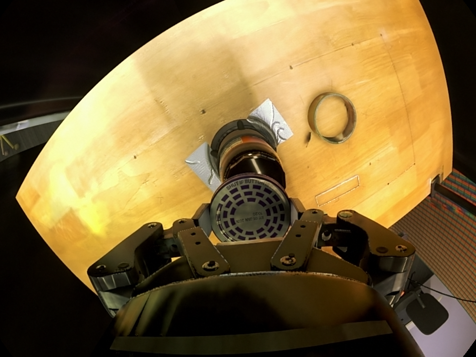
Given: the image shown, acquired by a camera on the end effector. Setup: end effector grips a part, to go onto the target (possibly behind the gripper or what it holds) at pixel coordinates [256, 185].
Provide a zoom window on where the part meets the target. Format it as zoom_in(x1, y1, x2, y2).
zoom_in(170, 110, 330, 270)
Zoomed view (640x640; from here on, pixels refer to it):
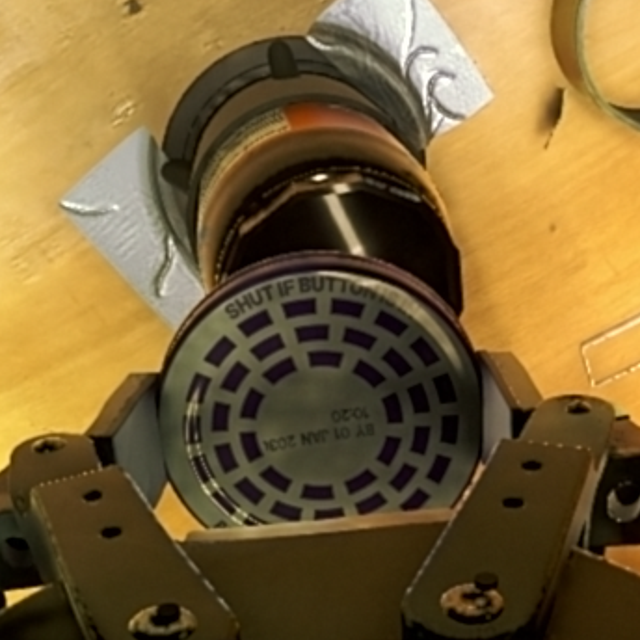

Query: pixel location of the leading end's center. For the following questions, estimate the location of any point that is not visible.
(320, 413)

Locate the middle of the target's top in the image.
(345, 302)

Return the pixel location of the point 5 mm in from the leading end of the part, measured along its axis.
(321, 423)

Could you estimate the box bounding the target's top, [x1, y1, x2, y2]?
[220, 181, 464, 408]

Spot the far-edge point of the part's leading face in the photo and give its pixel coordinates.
(360, 546)

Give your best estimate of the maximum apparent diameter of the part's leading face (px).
326 px

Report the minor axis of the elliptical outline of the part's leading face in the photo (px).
299 px

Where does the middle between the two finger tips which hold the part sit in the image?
(320, 401)

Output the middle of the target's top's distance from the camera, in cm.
18.9 cm

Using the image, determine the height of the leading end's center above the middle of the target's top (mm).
36 mm

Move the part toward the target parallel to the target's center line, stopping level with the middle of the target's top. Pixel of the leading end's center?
(302, 334)

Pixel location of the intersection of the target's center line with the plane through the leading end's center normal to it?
(372, 375)

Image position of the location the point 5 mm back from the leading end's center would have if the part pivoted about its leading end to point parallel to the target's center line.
(323, 426)

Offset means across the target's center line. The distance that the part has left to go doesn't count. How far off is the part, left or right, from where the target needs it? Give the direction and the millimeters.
12 mm left

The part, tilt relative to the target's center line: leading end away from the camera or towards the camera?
Away

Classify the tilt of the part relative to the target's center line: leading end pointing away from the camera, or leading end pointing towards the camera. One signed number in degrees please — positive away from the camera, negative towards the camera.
10

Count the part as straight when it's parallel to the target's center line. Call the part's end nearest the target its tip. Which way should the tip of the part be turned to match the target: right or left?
Left

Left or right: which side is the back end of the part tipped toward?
Left

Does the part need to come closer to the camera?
Yes.

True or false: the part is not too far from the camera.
False

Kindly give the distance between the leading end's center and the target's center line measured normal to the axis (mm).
13 mm
